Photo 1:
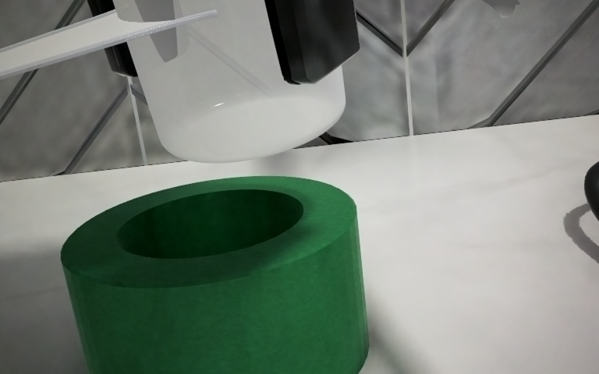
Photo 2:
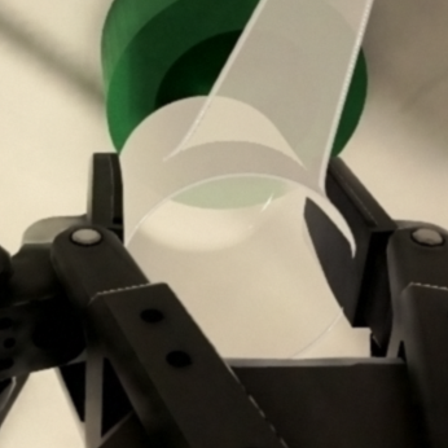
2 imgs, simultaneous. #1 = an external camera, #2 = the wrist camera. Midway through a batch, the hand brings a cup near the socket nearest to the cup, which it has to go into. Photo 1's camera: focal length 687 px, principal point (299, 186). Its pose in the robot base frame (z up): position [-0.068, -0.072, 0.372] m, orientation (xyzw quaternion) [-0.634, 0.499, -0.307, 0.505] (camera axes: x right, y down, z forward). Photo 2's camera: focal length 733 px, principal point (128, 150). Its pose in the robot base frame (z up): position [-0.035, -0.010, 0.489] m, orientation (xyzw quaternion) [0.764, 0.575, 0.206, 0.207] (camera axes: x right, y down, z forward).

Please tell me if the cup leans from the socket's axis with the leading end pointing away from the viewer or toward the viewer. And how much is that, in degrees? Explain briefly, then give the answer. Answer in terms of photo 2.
If it were straight, the cup would be seen about 37° from end-on
It's seen about 28° from end-on
Its tail end leans 37 - 28 = 9° toward the viewer, so its leading end points away from the viewer
=> 9° away
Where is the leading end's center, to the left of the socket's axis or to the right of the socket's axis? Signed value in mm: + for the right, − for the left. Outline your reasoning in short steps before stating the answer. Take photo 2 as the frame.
Leading end at (201, 173), socket at (237, 107)
Gap along the axis ≈ 22.9 mm
Pushed straight in, it lands at (188, 125)
Its miss has a component of 53.0 px to the left
Scale that way ≈ 3.61 px/mm
Offset = 53.0 / 3.61 = 14.7 mm
=> -14.7
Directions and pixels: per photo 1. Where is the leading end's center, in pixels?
(255, 126)
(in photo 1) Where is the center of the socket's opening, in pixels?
(210, 219)
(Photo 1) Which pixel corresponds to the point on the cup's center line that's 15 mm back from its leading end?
(241, 65)
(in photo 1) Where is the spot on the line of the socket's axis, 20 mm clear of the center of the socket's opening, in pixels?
(198, 142)
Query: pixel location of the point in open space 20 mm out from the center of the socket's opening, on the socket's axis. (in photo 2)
(253, 146)
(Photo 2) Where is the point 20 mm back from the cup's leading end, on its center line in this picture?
(213, 211)
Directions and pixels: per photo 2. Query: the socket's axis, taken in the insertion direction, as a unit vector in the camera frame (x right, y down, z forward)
[-0.08, -0.55, 0.83]
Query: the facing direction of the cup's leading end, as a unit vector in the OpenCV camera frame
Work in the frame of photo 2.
[-0.05, -0.42, 0.91]
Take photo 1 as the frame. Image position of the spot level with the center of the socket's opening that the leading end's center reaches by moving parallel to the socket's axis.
(267, 217)
